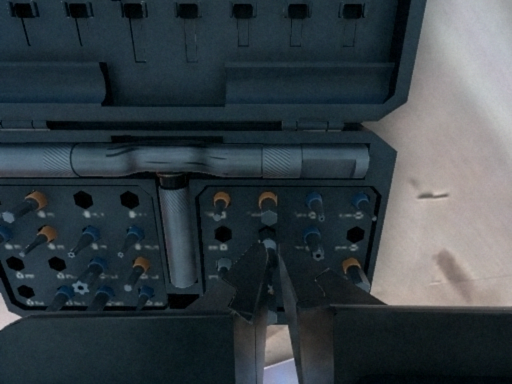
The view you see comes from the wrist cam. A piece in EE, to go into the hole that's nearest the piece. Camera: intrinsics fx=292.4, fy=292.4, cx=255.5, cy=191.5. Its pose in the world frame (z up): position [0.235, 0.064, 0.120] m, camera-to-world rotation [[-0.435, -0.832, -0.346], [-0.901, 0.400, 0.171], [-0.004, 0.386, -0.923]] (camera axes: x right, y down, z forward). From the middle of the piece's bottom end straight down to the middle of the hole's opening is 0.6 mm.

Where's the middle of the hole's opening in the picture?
[267, 234]
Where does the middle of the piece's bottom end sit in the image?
[266, 236]
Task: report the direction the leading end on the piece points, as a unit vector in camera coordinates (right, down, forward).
[-0.03, -0.27, 0.96]
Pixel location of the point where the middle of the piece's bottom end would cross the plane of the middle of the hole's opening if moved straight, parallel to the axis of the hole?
[266, 235]
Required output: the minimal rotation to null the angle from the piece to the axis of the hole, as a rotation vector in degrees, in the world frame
[-5, -5, 0]
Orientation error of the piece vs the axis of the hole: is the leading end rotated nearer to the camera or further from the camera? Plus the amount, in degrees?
7° further
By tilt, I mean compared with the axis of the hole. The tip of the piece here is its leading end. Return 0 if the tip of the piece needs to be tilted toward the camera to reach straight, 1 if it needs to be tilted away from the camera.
0
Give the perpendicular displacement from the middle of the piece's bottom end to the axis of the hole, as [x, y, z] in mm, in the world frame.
[0.3, -0.5, 0.0]
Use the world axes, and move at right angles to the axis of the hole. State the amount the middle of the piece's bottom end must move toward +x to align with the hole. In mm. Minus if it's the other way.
0.3
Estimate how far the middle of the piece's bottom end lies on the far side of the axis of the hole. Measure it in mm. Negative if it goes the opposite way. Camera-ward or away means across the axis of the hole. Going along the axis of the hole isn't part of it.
0.5
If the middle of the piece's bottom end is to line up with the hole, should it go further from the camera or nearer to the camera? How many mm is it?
0.5 mm nearer
